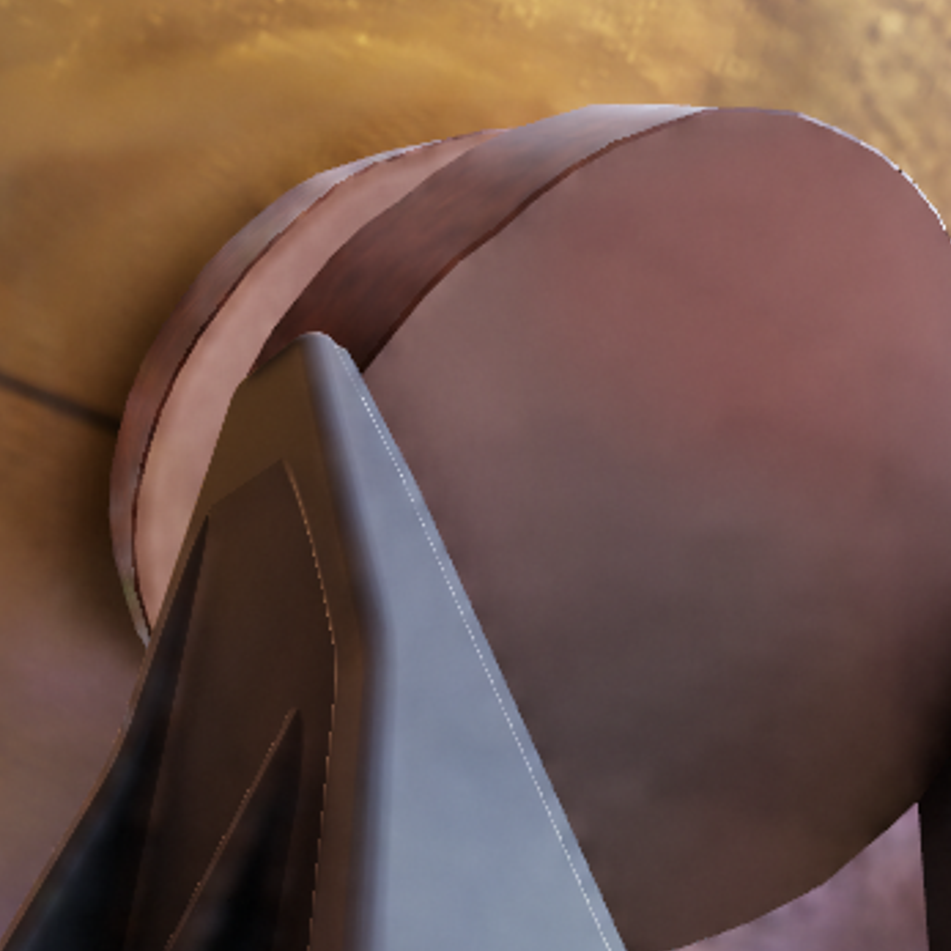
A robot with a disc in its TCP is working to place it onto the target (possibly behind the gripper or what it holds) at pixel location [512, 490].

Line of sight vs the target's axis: 22°
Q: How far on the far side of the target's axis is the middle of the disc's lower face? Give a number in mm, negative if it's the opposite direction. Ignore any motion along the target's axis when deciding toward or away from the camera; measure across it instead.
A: 0.0
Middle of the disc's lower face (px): x=576, y=501
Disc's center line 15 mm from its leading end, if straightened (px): x=652, y=525
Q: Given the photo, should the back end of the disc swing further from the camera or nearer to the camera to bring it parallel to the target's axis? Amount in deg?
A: Nearer, 7°
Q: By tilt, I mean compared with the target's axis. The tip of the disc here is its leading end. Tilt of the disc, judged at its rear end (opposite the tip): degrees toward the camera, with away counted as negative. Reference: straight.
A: -7°
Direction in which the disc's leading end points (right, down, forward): [-0.46, -0.22, 0.86]
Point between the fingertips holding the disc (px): x=660, y=472
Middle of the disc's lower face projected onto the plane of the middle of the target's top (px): x=515, y=481
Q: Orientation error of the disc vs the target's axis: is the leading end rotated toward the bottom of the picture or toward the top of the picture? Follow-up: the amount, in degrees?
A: Up, 6°
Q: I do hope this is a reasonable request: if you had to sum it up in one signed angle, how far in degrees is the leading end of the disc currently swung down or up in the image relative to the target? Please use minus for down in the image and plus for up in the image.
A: +6°
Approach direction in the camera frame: [-0.39, -0.09, 0.92]
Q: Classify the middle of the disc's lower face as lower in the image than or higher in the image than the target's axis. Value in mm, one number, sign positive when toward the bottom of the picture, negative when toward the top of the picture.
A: -0.8
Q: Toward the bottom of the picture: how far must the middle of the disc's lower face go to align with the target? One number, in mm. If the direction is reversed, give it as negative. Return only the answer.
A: 0.8
